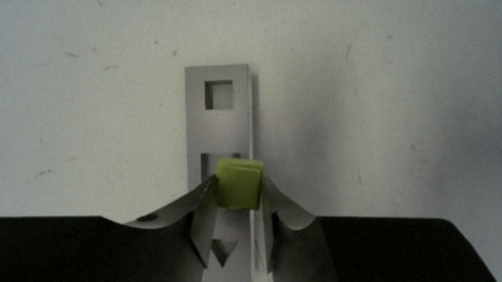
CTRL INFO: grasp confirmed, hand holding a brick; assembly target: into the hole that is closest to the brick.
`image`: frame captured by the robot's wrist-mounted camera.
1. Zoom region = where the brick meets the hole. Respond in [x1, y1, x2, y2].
[170, 90, 320, 240]
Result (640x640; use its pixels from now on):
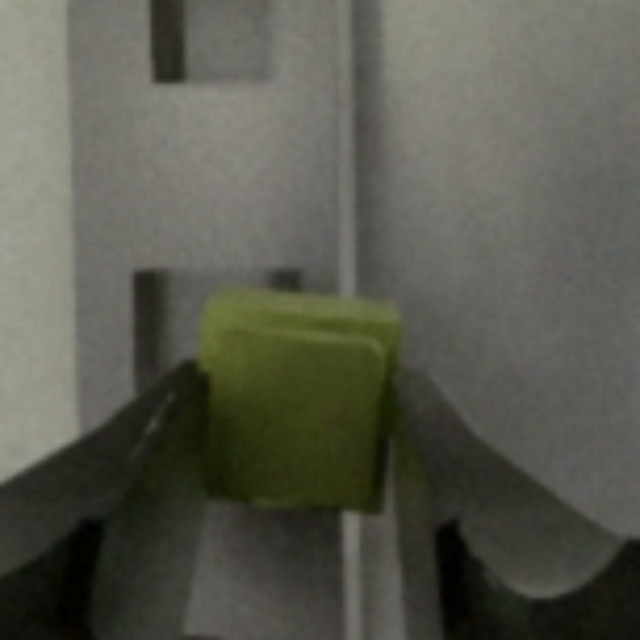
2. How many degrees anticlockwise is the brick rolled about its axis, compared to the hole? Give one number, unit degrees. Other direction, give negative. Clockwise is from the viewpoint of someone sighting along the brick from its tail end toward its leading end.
-7
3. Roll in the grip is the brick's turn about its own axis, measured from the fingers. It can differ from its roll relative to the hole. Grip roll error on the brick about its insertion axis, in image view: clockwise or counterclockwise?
clockwise
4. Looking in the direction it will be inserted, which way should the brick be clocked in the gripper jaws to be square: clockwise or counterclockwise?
Counterclockwise
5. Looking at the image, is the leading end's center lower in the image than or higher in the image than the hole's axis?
Lower
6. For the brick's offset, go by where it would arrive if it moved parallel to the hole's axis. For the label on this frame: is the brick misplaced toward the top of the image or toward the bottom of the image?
Bottom
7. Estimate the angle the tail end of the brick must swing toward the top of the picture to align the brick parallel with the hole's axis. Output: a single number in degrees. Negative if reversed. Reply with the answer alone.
3
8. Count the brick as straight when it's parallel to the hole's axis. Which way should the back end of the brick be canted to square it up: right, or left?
It should be canted left.
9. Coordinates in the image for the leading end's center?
(299, 379)
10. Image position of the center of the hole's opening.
(217, 354)
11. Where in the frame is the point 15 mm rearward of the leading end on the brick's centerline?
(295, 404)
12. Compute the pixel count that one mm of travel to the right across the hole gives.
5.1
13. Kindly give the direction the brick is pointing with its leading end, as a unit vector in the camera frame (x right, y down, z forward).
[-0.01, -0.08, 1.00]
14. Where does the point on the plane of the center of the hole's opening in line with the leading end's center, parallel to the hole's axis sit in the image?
(305, 371)
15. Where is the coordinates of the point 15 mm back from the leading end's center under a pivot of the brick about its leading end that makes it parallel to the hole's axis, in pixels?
(285, 400)
